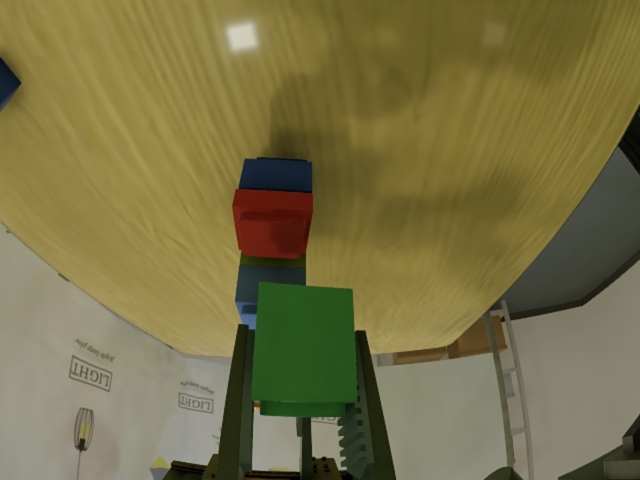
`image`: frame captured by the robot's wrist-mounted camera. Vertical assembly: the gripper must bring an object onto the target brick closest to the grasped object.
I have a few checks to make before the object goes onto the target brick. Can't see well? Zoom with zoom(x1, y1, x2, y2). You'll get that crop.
zoom(170, 140, 490, 460)
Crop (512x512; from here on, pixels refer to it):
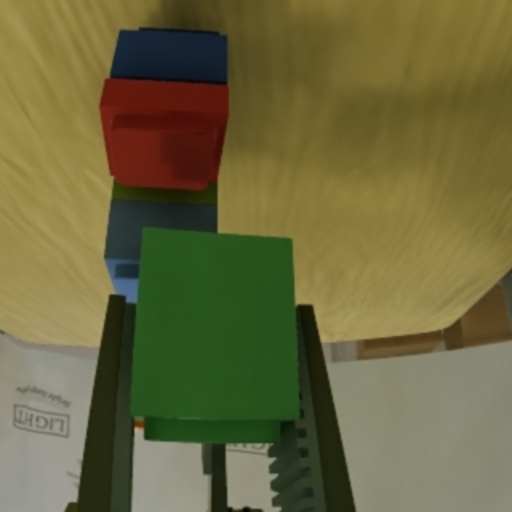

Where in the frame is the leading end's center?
(210,259)

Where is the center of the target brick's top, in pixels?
(162,162)

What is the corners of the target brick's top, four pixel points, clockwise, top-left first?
(106,128), (217,134), (209,191), (115,186)

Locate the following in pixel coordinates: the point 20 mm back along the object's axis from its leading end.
(208,340)

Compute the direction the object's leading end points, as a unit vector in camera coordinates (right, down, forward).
[0.00, -0.84, 0.54]

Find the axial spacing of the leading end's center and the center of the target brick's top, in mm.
26.1

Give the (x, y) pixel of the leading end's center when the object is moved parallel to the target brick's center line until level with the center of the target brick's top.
(211,168)

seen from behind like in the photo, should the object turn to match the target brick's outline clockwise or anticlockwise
anticlockwise

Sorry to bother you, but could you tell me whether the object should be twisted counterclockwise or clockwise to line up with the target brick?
Counterclockwise

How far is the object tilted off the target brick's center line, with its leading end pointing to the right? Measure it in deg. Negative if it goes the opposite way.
+1

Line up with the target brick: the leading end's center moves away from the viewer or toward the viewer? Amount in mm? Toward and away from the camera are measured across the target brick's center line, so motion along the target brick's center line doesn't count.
1.4 mm toward
